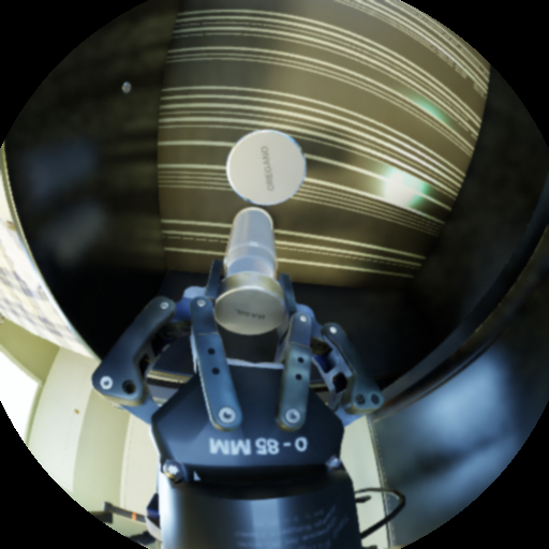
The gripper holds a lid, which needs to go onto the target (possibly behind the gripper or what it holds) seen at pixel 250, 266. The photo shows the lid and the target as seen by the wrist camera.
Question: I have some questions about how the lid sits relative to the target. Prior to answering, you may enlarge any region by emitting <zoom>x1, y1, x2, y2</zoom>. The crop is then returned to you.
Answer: <zoom>150, 200, 280, 330</zoom>
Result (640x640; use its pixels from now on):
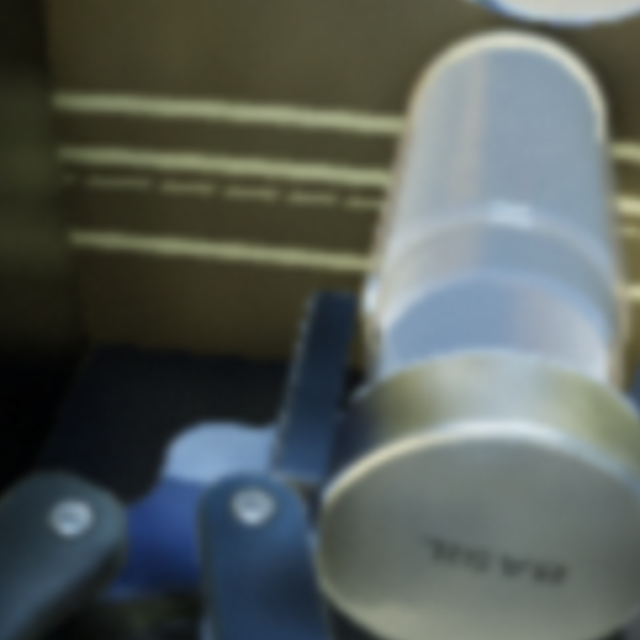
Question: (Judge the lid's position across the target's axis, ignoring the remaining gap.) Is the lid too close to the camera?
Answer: Yes.
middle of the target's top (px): x=495, y=326
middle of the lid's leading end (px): x=490, y=482
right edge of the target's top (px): x=627, y=333
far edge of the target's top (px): x=491, y=423
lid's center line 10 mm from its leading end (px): x=489, y=540
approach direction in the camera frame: [-0.06, -0.64, 0.77]
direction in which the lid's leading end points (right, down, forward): [-0.07, -0.63, 0.77]
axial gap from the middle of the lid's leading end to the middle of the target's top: 37 mm
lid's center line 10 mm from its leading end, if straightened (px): x=488, y=541
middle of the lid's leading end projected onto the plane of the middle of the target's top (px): x=498, y=310
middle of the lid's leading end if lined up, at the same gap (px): x=488, y=498
